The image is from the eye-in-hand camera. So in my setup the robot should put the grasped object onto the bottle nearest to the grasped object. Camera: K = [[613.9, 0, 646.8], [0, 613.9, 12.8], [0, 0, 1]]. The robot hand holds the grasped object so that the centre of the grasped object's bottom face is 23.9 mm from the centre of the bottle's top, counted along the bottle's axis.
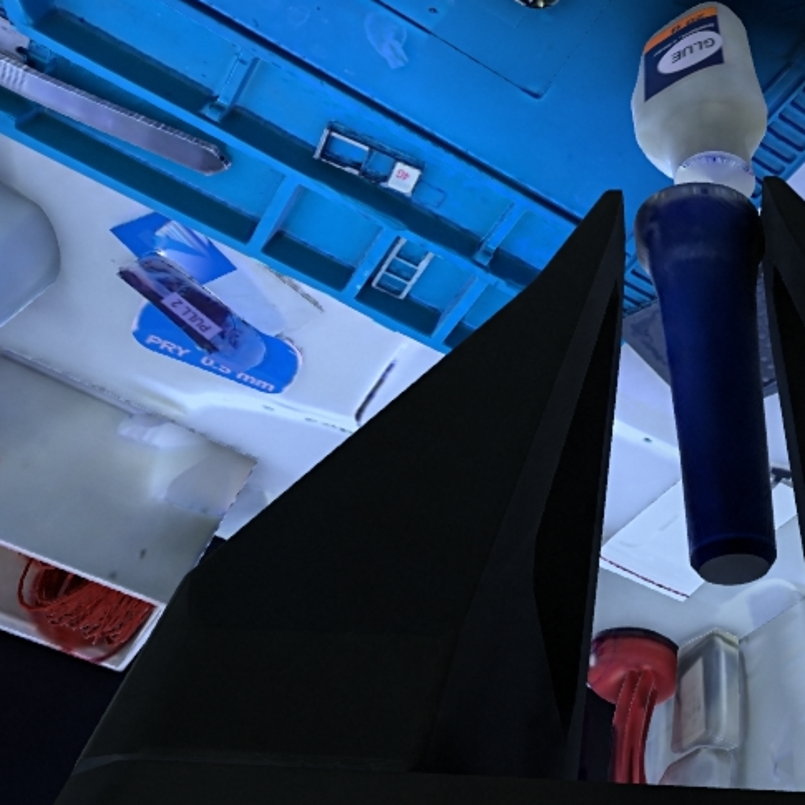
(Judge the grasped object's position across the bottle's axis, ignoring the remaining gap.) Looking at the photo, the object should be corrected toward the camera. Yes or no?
No

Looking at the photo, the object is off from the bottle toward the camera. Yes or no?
Yes

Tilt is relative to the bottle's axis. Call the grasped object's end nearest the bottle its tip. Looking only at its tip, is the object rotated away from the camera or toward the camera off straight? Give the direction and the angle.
Toward the camera, 6°

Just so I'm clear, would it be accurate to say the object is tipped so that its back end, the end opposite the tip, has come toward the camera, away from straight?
No

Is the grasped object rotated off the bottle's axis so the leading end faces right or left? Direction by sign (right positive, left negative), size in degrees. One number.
-3
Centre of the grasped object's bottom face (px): (696, 224)
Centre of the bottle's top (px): (714, 183)
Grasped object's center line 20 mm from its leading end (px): (709, 327)
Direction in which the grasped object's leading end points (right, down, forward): [-0.02, -0.48, 0.88]
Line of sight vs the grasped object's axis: 48°
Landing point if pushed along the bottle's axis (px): (693, 146)
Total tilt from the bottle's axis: 7°
